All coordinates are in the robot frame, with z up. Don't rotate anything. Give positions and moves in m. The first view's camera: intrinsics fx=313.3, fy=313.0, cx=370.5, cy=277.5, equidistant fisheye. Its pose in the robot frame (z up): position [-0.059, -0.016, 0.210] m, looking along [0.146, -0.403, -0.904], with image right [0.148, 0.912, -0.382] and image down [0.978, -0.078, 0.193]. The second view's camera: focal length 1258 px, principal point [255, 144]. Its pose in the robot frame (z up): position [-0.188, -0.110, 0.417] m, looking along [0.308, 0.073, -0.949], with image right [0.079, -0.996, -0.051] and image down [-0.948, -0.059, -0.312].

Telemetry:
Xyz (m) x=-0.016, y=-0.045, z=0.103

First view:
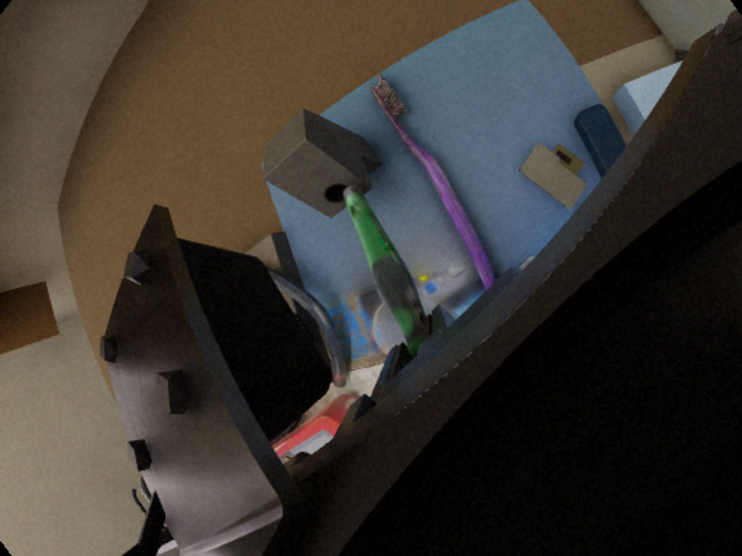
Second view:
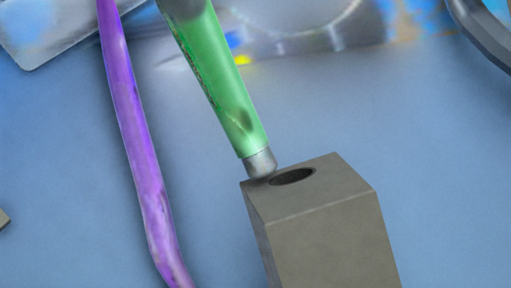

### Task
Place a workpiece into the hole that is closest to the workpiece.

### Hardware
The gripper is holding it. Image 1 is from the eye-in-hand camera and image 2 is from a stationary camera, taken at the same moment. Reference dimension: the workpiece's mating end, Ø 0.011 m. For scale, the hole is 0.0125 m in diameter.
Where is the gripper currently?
x=-0.016, y=-0.045, z=0.103

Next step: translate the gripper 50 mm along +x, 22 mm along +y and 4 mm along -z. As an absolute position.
x=0.034, y=-0.023, z=0.099

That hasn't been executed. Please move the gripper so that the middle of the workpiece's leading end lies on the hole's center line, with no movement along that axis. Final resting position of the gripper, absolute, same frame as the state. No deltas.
x=-0.014, y=-0.052, z=0.105
